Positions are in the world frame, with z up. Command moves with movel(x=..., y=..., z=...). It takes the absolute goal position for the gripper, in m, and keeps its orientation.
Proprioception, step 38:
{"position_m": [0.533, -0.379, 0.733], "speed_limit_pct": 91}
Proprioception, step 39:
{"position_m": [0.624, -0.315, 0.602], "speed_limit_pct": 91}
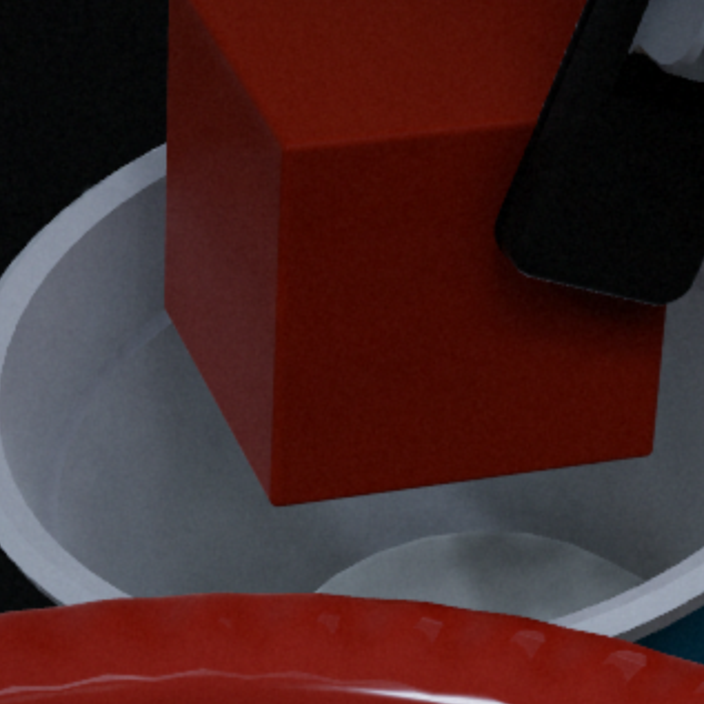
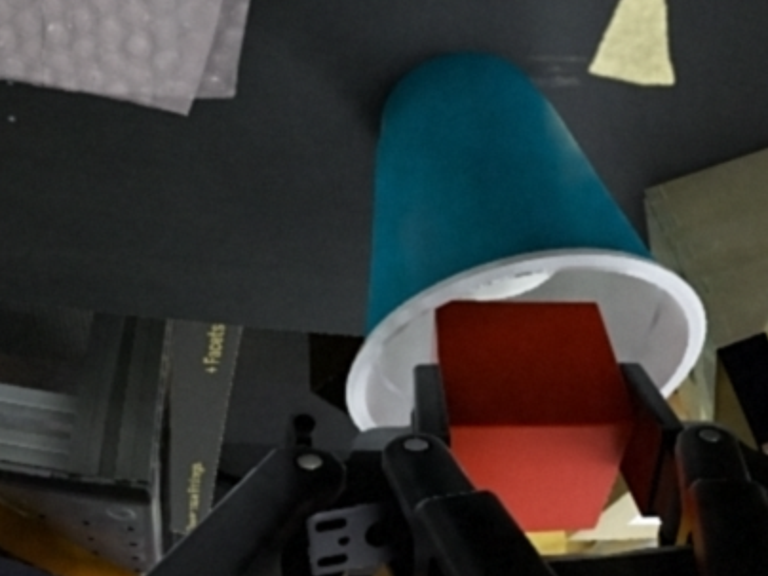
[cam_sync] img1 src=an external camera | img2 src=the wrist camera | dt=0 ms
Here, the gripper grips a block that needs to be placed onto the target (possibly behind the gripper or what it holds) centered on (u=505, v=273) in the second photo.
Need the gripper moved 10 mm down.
movel(x=0.624, y=-0.315, z=0.592)
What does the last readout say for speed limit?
91%
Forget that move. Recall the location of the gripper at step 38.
[0.533, -0.379, 0.733]
